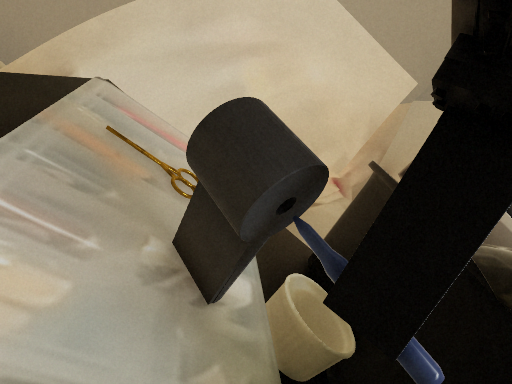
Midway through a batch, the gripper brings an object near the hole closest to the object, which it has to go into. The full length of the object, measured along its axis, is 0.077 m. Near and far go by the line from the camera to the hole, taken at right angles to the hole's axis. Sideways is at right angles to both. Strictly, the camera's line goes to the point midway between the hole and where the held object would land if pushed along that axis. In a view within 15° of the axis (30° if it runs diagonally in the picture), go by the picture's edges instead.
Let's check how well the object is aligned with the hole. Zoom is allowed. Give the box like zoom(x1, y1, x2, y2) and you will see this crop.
zoom(220, 170, 350, 300)
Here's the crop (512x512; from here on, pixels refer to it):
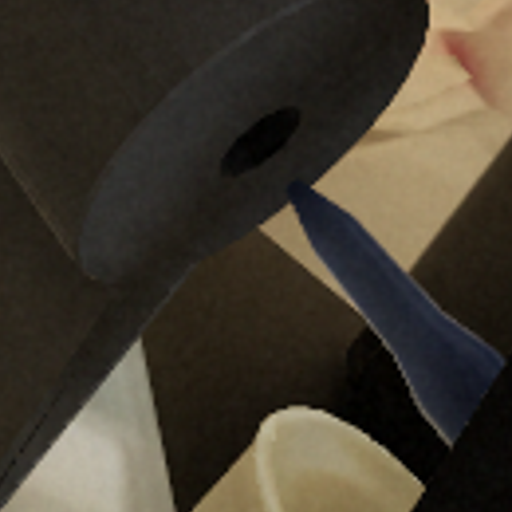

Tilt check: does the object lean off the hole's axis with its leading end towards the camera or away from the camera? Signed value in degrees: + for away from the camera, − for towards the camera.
-2

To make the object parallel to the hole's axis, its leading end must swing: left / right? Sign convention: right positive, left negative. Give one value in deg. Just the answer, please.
0
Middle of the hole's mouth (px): x=260, y=142
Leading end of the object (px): x=292, y=184
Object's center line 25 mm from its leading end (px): x=442, y=362
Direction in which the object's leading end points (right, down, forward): [-0.58, -0.71, 0.41]
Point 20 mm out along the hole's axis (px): x=374, y=278
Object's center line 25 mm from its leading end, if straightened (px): x=440, y=362
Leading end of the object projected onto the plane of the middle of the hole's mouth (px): x=261, y=148
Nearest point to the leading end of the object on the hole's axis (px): x=291, y=179
